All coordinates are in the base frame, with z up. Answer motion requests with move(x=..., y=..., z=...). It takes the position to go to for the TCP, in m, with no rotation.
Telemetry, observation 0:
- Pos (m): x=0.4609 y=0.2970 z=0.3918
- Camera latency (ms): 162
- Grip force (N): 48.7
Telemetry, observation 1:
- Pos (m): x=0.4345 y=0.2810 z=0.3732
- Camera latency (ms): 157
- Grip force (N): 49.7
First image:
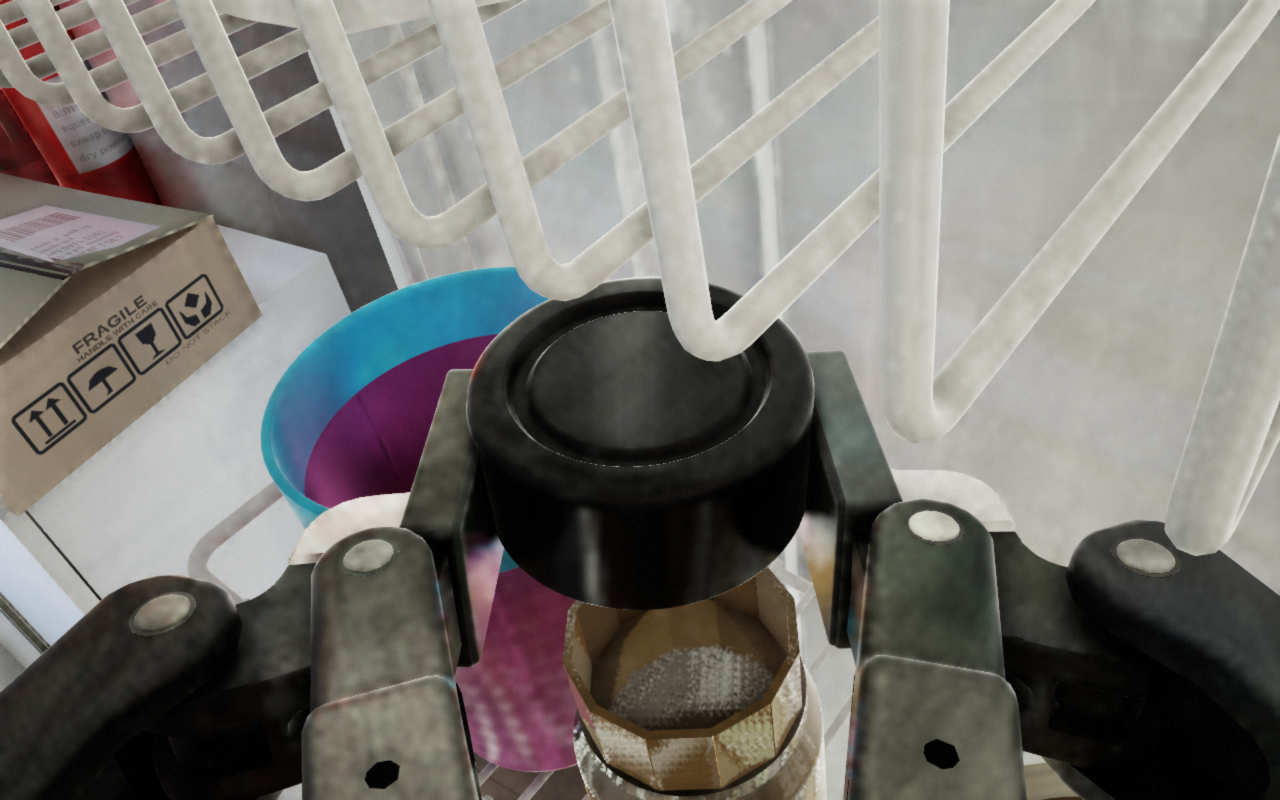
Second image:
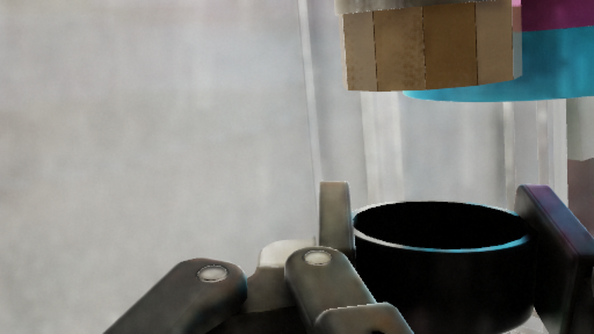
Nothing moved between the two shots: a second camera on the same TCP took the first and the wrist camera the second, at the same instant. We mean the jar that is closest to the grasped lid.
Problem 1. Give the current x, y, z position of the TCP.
x=0.4345 y=0.2810 z=0.3732
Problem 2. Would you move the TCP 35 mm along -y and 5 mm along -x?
move(x=0.4295, y=0.2460, z=0.3732)
